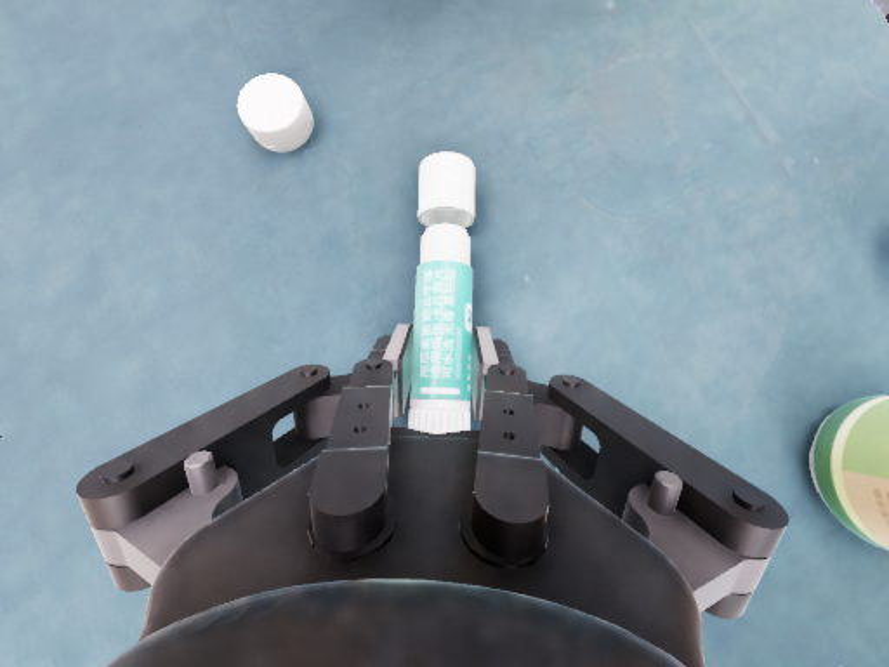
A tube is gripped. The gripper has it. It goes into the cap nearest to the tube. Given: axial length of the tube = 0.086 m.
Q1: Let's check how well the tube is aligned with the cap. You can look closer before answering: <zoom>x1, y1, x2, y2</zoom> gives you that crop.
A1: <zoom>340, 150, 610, 420</zoom>
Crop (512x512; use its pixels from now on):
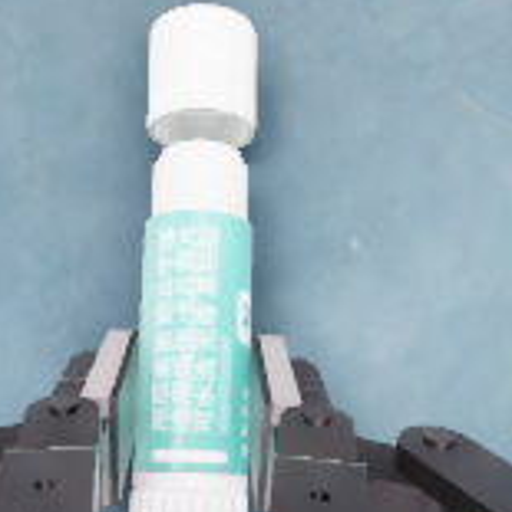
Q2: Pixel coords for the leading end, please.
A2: (201, 158)
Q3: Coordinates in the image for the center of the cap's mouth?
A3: (201, 133)
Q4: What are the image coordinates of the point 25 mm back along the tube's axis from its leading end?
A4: (197, 262)
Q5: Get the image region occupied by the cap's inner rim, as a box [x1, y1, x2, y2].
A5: [155, 111, 247, 152]
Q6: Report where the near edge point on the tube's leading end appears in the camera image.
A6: (201, 139)
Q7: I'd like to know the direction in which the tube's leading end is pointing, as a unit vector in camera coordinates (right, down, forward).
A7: [0.03, -0.98, 0.18]
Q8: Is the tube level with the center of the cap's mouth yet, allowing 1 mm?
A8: no
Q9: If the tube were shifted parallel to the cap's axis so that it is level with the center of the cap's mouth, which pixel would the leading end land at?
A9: (201, 127)
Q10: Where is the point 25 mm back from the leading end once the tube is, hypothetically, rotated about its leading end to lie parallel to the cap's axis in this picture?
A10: (199, 264)
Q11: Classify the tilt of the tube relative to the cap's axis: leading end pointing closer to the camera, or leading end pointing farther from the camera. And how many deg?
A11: 2° farther
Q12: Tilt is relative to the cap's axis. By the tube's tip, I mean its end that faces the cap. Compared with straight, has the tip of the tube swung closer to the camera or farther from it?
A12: farther
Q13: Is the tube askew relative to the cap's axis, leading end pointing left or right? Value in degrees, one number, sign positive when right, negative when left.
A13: 1
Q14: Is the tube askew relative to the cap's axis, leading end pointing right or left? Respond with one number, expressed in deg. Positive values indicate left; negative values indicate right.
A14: -1
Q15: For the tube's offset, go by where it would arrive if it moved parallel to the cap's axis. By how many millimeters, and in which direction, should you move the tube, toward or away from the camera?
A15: 2.8 mm away from the camera
